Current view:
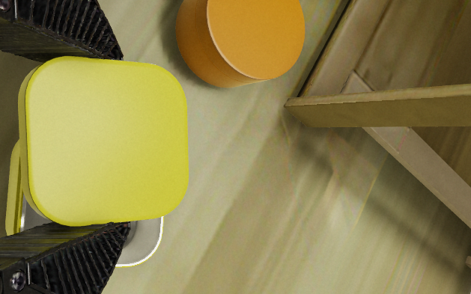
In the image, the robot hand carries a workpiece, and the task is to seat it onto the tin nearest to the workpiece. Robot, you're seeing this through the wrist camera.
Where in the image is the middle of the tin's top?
(99, 198)

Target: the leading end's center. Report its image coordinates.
(104, 142)

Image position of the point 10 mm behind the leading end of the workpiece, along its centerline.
(114, 142)

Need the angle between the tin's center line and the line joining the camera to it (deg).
15

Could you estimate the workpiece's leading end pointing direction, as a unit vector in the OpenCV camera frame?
[-0.62, -0.04, 0.78]

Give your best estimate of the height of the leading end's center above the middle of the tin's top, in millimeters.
13

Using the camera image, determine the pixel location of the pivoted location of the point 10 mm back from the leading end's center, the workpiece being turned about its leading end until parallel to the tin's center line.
(112, 141)

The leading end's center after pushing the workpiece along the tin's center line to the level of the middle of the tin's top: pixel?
(95, 143)

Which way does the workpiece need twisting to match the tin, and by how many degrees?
Clockwise, 6°

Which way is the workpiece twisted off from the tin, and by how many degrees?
Counterclockwise, 6°

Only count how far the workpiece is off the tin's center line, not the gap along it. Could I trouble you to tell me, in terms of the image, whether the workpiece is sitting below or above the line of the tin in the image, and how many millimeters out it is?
Above, 21 mm

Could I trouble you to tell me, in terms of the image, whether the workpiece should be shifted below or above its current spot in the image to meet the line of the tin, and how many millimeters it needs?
Below, 21 mm

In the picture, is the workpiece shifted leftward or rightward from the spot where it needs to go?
It's shifted leftward.

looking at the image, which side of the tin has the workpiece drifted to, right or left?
left

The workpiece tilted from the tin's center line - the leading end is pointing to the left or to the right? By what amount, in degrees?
3° left

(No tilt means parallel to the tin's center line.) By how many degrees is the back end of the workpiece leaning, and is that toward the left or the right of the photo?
3°, toward the right.
